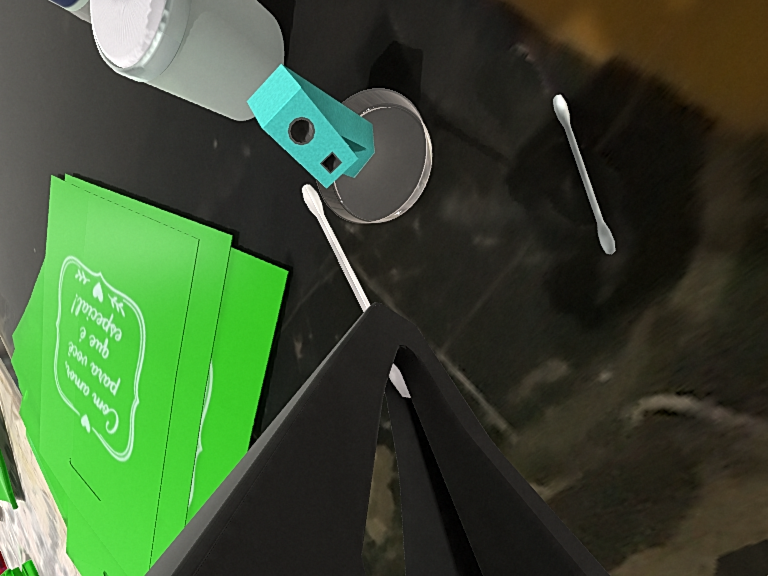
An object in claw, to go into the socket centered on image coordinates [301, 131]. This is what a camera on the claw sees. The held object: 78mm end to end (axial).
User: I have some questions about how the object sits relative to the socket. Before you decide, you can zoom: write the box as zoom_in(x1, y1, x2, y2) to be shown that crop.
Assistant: zoom_in(200, 90, 390, 280)
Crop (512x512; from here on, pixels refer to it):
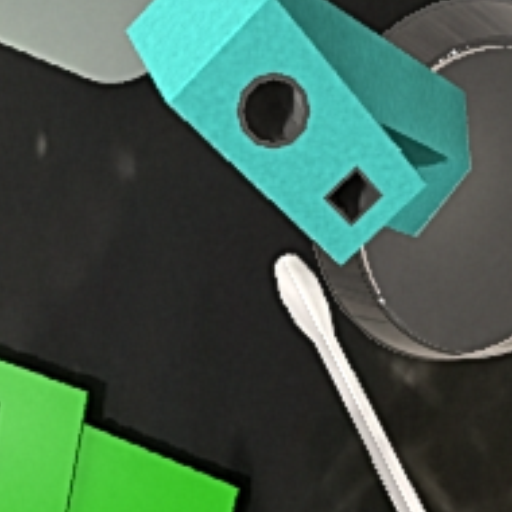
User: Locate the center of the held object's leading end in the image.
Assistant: (285, 260)
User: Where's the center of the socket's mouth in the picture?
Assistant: (274, 111)
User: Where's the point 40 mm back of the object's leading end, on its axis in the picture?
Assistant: (399, 488)
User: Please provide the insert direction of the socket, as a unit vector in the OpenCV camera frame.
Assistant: [-0.46, -0.71, 0.53]
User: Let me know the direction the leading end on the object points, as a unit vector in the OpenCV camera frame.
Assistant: [-0.42, -0.76, 0.50]
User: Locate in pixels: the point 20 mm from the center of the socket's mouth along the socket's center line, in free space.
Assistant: (323, 180)
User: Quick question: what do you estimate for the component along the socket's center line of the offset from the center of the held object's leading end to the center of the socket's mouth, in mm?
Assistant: 26.4 mm
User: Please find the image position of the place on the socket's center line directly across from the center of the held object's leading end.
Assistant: (341, 206)
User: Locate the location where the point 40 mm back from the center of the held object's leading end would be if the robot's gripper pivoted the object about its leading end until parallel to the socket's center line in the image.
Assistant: (412, 470)
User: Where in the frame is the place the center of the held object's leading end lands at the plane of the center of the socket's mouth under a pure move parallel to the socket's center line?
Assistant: (225, 161)
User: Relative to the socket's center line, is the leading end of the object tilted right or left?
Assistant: right
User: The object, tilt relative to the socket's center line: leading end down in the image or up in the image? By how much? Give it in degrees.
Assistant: up, 3°
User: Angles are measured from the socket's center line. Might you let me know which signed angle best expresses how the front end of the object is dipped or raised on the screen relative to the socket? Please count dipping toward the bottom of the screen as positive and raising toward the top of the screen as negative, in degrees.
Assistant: -3°
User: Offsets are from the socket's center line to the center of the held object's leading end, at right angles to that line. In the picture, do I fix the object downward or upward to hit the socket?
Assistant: Fix it upward in the picture.
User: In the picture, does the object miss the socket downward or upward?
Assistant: It misses downward in the picture.
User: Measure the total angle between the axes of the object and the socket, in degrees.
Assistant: 4°
